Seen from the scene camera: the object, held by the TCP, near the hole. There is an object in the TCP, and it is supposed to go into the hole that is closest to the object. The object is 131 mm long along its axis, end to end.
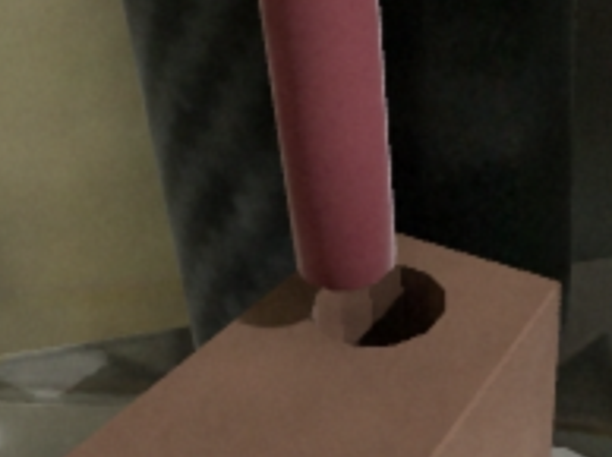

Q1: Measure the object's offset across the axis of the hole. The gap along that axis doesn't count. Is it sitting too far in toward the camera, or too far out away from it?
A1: Too far in toward the camera
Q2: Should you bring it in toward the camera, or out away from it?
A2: Out away from it
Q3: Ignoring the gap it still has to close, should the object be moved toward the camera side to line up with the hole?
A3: No
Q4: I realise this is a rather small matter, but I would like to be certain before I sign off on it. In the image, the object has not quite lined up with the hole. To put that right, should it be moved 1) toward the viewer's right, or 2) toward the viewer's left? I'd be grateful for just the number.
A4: 1
